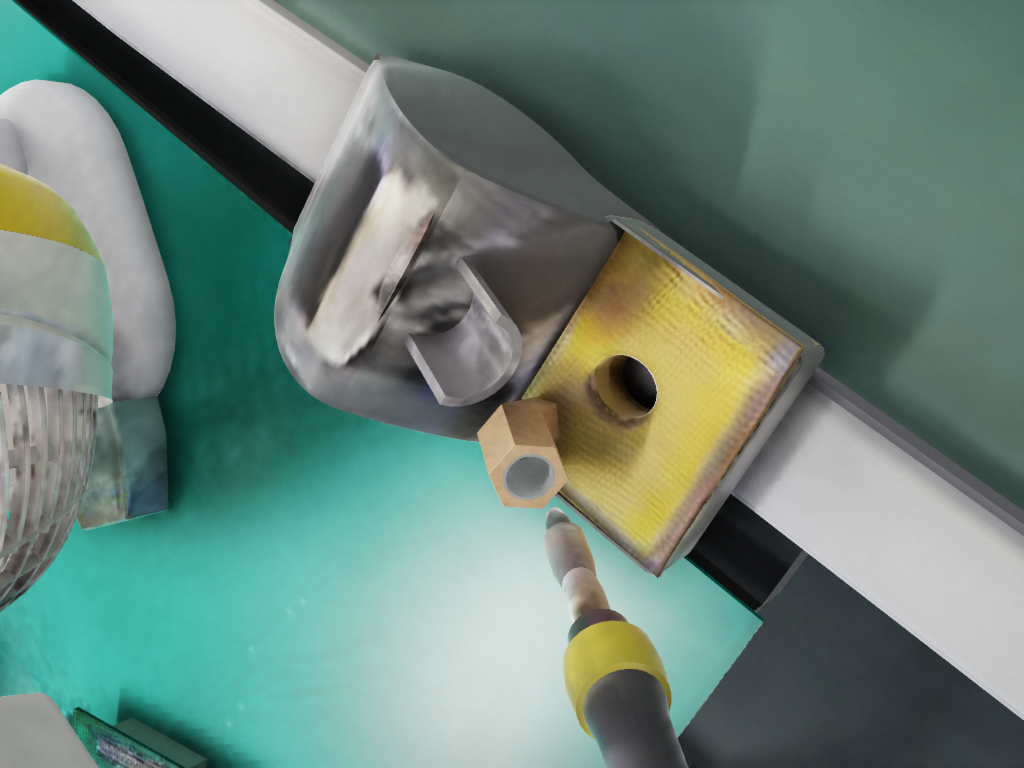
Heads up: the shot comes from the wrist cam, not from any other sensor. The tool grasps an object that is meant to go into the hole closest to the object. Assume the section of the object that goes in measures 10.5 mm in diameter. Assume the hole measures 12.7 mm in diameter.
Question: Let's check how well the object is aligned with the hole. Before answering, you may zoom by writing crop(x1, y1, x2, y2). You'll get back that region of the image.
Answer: crop(440, 420, 650, 630)
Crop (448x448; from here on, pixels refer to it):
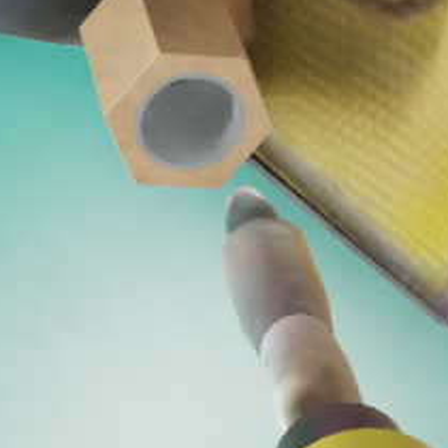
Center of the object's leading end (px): (241, 194)
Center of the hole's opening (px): (190, 122)
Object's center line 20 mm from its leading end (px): (270, 273)
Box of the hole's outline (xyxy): [140, 78, 239, 165]
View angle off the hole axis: 31°
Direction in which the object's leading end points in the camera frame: [-0.13, -0.35, 0.93]
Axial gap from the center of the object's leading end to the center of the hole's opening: 20 mm
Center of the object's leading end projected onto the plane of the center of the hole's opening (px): (212, 114)

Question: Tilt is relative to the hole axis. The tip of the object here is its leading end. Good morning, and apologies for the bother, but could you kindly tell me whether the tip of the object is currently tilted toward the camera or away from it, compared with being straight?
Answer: Away

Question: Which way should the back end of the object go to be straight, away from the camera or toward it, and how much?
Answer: Away from the camera, 5 degrees.

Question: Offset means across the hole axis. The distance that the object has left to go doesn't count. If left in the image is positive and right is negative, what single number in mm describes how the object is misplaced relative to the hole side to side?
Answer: -3 mm

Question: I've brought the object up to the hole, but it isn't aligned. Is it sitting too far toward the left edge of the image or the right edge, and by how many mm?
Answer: The right edge, 3 mm
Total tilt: 5°
